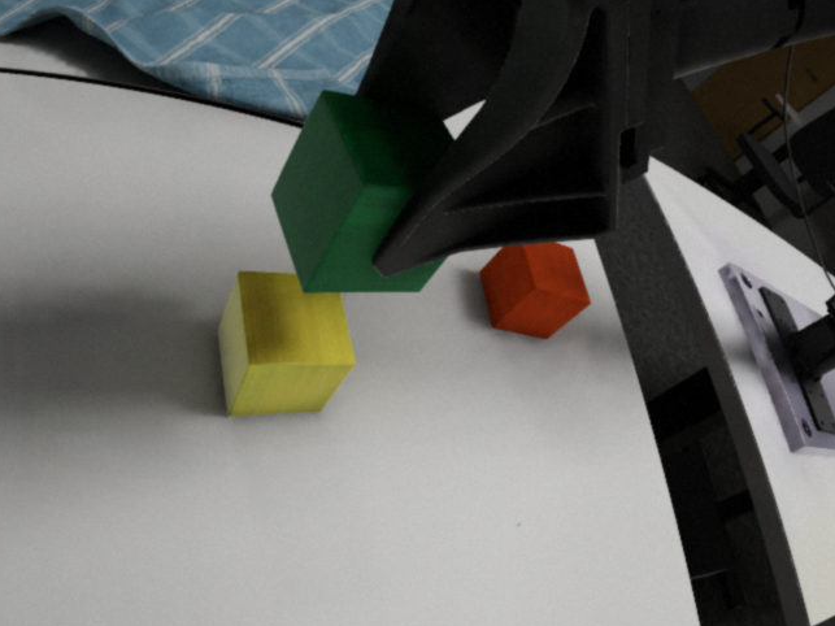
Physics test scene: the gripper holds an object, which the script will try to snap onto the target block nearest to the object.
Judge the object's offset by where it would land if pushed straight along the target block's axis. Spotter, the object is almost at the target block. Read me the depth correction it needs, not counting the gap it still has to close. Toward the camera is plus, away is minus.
-1.7 mm
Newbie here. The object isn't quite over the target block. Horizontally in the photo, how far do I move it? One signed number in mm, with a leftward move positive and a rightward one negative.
+2.4 mm
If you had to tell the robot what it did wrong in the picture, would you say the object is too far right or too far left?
I'd say it's too far right.
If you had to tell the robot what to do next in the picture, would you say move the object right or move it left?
I'd say move it left.
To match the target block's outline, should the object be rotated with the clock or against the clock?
with
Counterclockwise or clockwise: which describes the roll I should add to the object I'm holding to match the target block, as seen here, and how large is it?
Clockwise, 7°.
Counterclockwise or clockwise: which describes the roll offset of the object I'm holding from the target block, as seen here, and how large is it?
Counterclockwise, 7°.
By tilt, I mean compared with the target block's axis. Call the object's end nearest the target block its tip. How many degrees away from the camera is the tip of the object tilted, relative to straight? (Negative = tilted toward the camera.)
-4°
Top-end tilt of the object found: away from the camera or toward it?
The top end is tilted 4° away from the camera.
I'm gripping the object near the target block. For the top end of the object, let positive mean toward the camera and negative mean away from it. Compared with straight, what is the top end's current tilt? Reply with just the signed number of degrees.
-4
